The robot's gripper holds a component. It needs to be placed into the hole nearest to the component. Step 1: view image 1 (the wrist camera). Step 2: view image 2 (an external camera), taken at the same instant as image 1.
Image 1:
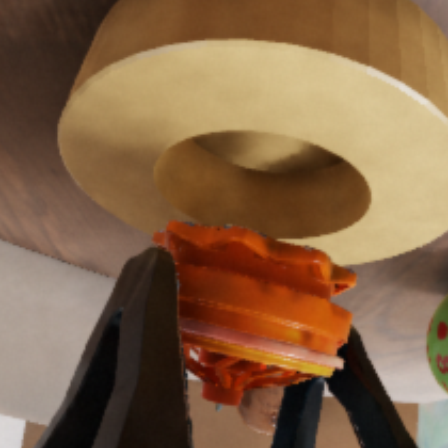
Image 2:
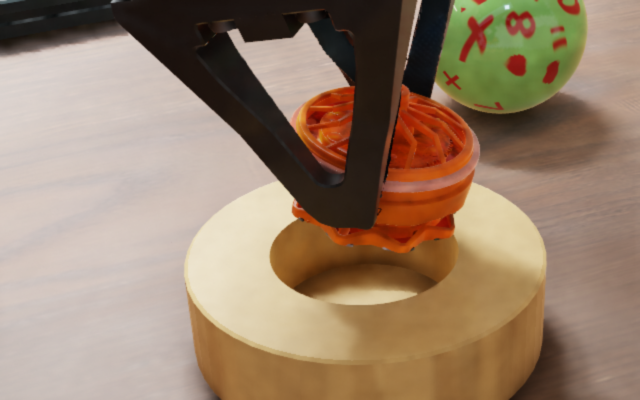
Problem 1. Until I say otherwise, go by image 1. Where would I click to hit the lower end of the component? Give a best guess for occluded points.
x=254, y=256
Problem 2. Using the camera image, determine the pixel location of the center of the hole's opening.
x=261, y=195
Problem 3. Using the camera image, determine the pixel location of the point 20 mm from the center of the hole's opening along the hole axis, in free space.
x=250, y=271
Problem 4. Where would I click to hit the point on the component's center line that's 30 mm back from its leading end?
x=225, y=378
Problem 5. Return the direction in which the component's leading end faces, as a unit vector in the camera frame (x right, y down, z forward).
[0.22, -0.94, 0.25]
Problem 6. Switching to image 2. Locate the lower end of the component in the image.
x=373, y=201
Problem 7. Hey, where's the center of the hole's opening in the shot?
x=363, y=249
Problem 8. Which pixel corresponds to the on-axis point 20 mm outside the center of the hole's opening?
x=360, y=189
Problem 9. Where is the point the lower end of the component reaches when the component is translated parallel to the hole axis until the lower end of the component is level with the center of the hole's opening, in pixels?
x=375, y=246
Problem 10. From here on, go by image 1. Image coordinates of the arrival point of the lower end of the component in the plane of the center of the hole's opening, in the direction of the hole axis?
x=262, y=202
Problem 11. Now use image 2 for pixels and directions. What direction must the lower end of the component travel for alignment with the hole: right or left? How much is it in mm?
Left, 3.4 mm
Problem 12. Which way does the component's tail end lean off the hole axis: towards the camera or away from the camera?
Towards
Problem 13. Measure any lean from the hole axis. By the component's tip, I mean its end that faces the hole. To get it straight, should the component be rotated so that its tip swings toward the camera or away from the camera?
Toward the camera
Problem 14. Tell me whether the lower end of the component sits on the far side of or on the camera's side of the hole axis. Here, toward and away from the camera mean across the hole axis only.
Far side
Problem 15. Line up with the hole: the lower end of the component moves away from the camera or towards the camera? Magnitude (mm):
Towards, 1.8 mm
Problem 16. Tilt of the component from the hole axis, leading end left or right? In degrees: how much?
Left, 9.8 degrees
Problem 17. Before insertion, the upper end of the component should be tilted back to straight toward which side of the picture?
Left
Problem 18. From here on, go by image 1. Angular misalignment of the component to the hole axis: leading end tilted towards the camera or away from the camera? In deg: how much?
Towards, 8.4 degrees
